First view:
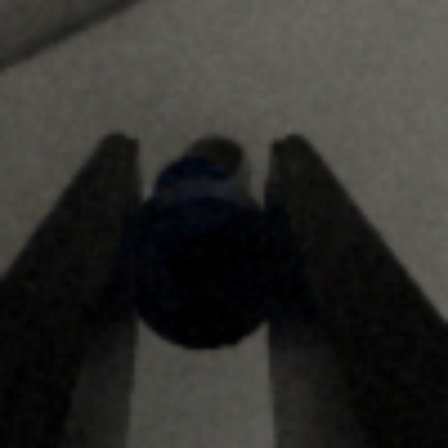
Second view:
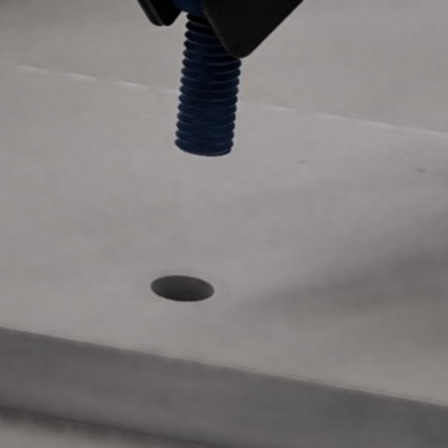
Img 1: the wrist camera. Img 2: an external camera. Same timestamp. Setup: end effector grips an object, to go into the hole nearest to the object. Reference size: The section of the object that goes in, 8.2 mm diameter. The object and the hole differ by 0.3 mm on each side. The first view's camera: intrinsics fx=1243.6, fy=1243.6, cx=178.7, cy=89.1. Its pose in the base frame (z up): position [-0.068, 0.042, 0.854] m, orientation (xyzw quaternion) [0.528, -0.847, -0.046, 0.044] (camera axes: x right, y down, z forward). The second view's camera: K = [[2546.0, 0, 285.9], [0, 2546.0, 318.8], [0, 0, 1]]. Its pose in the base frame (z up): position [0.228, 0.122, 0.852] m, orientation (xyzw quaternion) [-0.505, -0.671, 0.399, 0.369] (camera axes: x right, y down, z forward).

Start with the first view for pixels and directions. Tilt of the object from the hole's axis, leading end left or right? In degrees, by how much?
0°
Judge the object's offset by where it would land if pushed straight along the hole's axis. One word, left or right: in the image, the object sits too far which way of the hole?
left
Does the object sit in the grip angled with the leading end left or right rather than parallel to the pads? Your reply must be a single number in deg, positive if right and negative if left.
-2
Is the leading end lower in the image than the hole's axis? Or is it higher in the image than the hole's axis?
higher
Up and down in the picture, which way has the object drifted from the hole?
Up
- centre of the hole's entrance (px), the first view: x=214, y=173
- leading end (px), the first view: x=192, y=193
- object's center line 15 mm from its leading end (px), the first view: x=197, y=229
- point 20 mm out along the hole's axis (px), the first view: x=224, y=209
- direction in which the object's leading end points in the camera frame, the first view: [-0.02, -0.13, 0.99]
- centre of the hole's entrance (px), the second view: x=182, y=287
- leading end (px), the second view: x=203, y=147
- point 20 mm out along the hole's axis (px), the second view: x=193, y=157
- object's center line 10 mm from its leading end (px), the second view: x=210, y=79
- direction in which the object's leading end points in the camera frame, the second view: [-0.10, 0.91, 0.41]
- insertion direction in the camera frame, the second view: [-0.09, 0.91, 0.41]
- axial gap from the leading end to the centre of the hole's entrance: 23.1 mm
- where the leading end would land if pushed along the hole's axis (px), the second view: x=190, y=299
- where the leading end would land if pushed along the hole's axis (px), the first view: x=185, y=154
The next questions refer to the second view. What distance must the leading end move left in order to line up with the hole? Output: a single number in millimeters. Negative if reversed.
1.3
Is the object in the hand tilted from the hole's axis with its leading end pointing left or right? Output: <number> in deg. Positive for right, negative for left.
-1
